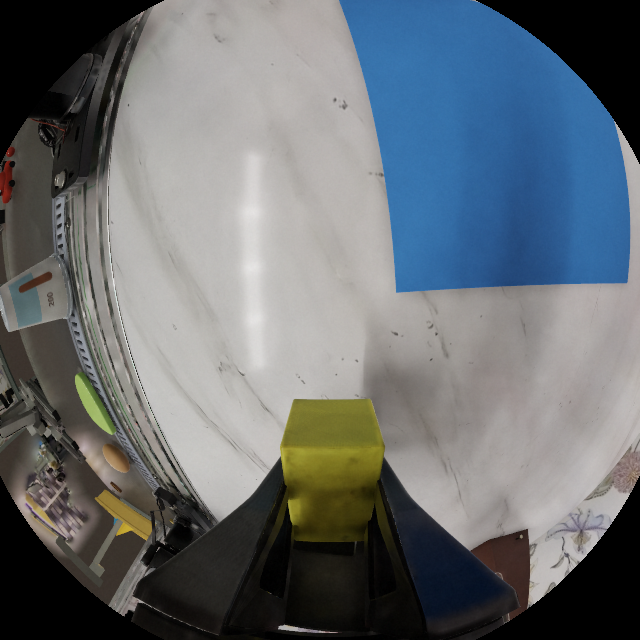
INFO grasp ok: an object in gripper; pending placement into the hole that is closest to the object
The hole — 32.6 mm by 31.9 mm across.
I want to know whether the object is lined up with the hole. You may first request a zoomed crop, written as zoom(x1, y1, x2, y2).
zoom(220, 400, 410, 590)
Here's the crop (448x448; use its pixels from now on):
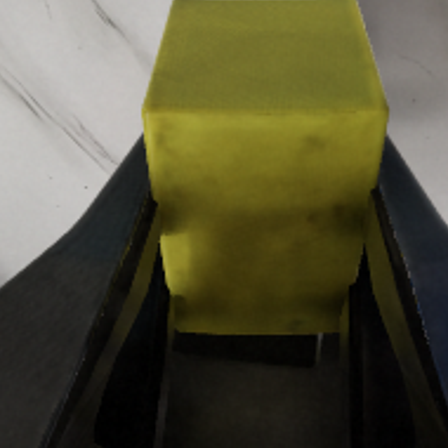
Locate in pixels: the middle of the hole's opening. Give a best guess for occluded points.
(245, 293)
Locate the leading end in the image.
(260, 276)
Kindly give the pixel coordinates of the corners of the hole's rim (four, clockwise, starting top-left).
(183, 222), (330, 238), (318, 368), (149, 346)
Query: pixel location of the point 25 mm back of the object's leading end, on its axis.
(262, 199)
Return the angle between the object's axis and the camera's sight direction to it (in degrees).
33
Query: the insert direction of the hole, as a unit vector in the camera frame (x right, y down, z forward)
[0.03, 0.93, 0.36]
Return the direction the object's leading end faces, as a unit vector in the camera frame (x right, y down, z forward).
[0.01, 0.98, 0.19]
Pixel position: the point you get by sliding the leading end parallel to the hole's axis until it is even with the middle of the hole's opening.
(259, 292)
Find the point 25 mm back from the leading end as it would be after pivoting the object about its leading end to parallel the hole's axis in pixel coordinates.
(260, 220)
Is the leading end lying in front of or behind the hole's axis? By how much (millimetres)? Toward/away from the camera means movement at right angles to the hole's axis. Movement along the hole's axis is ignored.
0.2 mm behind
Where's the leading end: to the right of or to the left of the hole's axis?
right
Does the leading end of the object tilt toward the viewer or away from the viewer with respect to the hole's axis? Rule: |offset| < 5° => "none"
toward
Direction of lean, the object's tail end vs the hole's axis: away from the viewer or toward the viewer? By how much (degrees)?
10° away
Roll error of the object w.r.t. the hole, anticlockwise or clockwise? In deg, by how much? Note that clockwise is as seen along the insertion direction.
7° anticlockwise
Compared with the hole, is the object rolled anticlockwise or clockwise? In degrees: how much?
7° anticlockwise
